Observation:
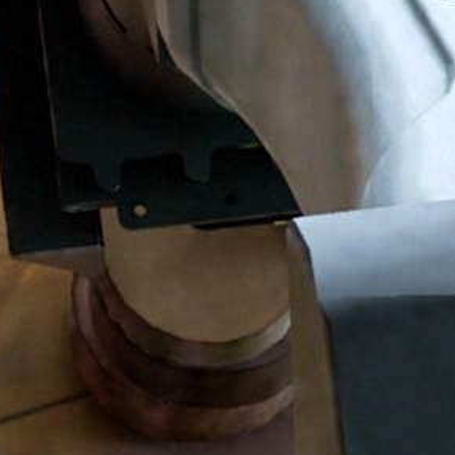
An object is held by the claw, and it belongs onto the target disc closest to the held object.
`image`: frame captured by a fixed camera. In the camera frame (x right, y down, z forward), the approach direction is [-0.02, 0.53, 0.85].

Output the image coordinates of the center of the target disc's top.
[212, 255]
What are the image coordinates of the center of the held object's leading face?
[201, 261]
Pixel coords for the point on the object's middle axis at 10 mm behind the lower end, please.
[203, 246]
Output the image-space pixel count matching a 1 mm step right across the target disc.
4.1
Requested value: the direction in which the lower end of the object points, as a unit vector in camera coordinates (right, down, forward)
[0.00, 0.37, 0.93]
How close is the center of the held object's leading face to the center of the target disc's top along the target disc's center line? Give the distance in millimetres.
7.1 mm
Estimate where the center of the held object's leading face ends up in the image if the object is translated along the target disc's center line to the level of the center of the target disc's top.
[200, 277]
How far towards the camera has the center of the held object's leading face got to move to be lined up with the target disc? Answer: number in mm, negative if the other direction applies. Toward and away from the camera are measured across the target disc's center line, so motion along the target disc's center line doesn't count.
-6.6
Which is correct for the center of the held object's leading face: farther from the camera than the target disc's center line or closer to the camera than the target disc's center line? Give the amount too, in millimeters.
6.6 mm closer
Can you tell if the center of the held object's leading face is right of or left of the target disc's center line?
left
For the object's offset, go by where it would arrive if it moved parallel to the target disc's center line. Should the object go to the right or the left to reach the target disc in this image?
The right
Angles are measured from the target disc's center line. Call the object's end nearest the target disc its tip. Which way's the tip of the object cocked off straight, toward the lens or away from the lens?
Away
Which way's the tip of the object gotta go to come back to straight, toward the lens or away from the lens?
Toward
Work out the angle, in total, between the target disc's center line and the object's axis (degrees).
10
